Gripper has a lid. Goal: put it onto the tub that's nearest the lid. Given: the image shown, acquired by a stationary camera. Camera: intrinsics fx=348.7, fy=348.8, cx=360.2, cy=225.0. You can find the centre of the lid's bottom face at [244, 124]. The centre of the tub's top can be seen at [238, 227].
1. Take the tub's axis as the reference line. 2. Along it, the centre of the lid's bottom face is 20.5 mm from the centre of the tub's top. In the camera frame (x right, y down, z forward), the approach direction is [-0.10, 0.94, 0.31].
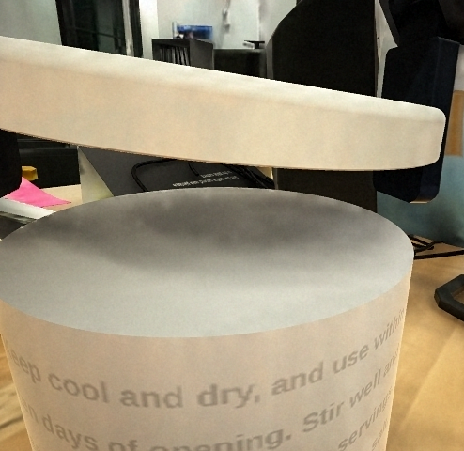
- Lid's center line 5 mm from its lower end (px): [245, 99]
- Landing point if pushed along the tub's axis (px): [245, 220]
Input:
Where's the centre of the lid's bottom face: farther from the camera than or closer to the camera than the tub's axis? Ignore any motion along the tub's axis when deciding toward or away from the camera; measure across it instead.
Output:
Farther
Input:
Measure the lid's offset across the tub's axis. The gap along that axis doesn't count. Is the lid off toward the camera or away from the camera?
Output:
away from the camera
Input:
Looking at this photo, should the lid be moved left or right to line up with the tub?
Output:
It should be moved left.
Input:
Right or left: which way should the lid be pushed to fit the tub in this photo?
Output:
It should be pushed to the left.
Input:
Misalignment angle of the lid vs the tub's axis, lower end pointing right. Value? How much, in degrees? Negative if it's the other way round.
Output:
-2
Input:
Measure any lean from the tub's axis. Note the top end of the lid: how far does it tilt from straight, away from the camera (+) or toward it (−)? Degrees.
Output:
-2°
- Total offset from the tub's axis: 5 mm
